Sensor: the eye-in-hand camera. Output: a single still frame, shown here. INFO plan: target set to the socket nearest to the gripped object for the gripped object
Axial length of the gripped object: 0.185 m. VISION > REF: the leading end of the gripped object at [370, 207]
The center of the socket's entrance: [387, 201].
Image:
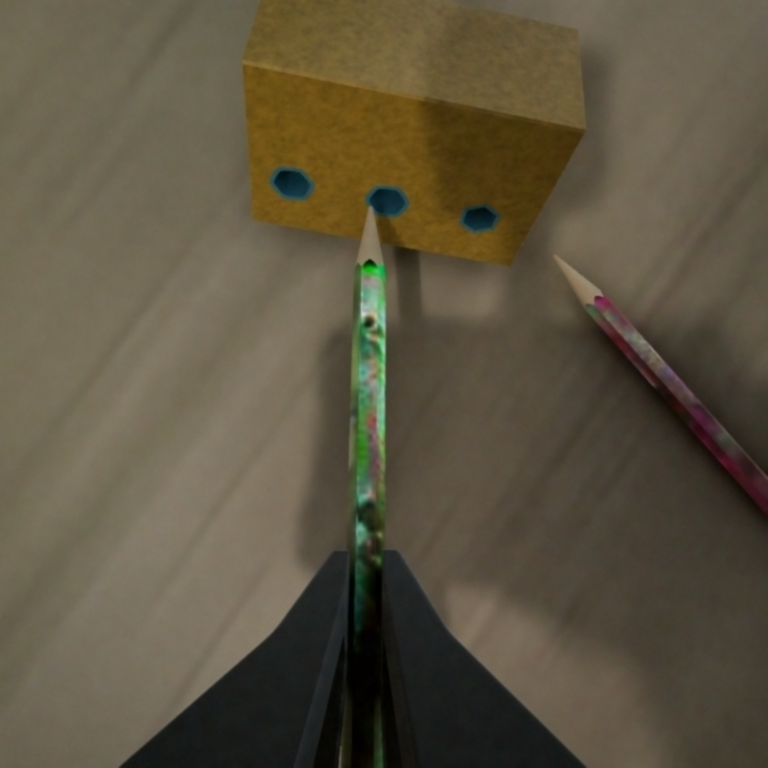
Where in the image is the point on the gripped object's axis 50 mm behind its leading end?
[368, 390]
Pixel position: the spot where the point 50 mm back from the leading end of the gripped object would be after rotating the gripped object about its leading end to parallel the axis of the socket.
[346, 382]
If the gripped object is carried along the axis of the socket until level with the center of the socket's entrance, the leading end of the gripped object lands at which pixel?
[373, 188]
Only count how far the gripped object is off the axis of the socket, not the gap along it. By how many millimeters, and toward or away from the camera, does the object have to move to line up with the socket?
3.9 mm away from the camera.
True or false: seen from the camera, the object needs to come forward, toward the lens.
False
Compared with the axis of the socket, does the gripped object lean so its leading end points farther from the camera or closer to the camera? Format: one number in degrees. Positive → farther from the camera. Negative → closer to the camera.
-3
